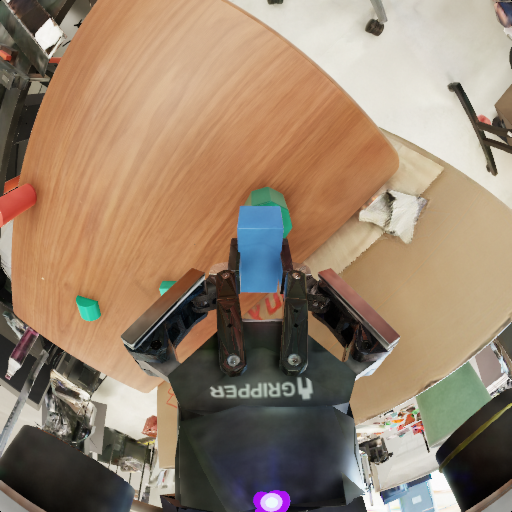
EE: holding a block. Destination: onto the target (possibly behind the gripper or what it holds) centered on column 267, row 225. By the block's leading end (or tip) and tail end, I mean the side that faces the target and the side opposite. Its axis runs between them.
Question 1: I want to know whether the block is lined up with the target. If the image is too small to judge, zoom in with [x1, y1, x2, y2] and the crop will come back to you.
[200, 200, 320, 320]
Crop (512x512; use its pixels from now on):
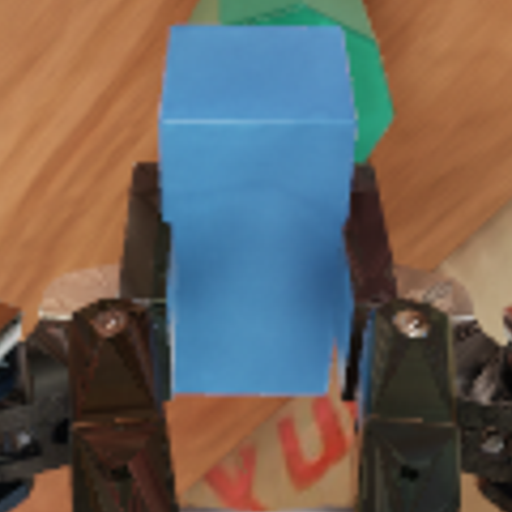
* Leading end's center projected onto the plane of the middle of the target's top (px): [251, 150]
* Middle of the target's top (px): [289, 106]
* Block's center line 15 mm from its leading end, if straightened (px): [254, 208]
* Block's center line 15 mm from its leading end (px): [253, 218]
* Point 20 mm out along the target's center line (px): [296, 157]
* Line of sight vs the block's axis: 36 degrees

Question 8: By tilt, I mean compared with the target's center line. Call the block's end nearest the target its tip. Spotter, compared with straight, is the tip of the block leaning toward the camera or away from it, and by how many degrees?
Toward the camera, 8°

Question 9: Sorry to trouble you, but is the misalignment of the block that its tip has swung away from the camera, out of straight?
No
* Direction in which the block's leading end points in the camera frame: [0.00, -0.65, 0.76]
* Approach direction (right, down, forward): [-0.01, -0.53, 0.85]
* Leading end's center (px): [252, 166]

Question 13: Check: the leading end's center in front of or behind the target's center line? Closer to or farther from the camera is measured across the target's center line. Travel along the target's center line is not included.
Behind
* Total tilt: 8 degrees
